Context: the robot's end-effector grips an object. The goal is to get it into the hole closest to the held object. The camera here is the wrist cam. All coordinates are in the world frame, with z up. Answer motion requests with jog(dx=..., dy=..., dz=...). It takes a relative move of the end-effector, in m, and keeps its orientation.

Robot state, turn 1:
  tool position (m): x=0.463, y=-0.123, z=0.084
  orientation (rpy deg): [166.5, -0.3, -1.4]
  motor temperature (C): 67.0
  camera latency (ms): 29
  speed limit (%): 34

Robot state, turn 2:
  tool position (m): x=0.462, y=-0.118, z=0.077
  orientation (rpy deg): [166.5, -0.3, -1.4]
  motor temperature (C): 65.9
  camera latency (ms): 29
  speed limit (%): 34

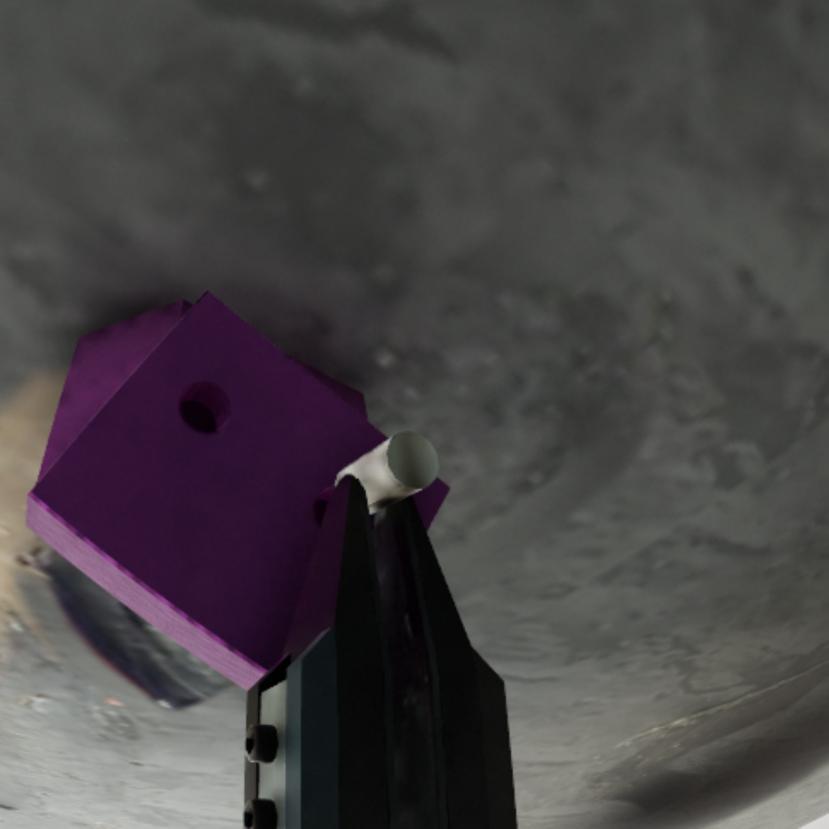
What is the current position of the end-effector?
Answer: x=0.462, y=-0.118, z=0.077
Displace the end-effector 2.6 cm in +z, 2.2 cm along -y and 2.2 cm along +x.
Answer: jog(dx=0.022, dy=-0.022, dz=0.026)
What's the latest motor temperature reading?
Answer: 65.9 C
